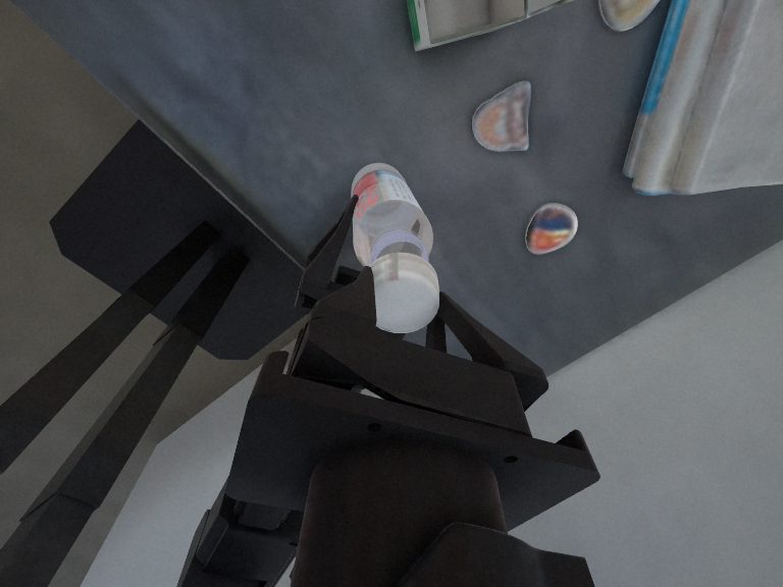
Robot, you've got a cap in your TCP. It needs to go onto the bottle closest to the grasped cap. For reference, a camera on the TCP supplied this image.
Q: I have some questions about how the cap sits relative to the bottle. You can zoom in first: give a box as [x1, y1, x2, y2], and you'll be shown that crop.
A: [330, 200, 470, 340]
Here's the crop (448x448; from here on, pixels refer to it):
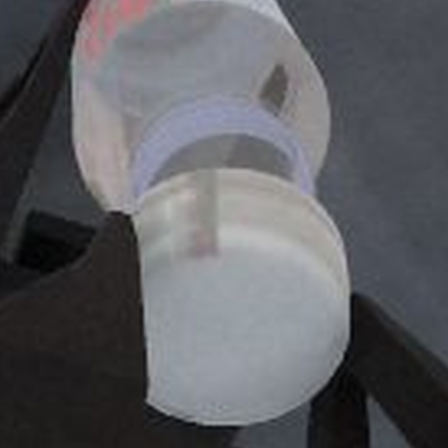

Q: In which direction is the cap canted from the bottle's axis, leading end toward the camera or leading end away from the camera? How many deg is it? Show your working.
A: Leading end at [224, 268]
20 mm back along its center line: [226, 339]
If it were straight, that would be at [240, 328]
The difference has a component of 8.0 px away from the camera
At about 5.24 px/mm, that's 8.0 / 5.24 = 1.5 mm
Its back end leans asin(1.5 / 20) = 4° that way, so its leading end points toward the camera
=> toward, 4°

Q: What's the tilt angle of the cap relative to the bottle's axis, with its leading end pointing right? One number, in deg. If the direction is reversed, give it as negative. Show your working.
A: Leading end at [224, 268]
20 mm back along its center line: [226, 339]
If it were straight, that would be at [240, 328]
The difference has a component of 17.2 px left
At about 6.29 px/mm, that's 17.2 / 6.29 = 2.7 mm
Its back end leans asin(2.7 / 20) = 8° that way, so its leading end points right
=> 8

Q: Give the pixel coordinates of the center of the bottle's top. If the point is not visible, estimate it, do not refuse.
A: [226, 212]

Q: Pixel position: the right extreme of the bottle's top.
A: [314, 187]

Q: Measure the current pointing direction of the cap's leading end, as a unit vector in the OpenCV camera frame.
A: [0.01, -0.60, 0.80]

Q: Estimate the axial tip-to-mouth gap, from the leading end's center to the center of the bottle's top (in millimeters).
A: 22.3 mm

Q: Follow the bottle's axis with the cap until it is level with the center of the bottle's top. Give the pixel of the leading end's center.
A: [209, 212]
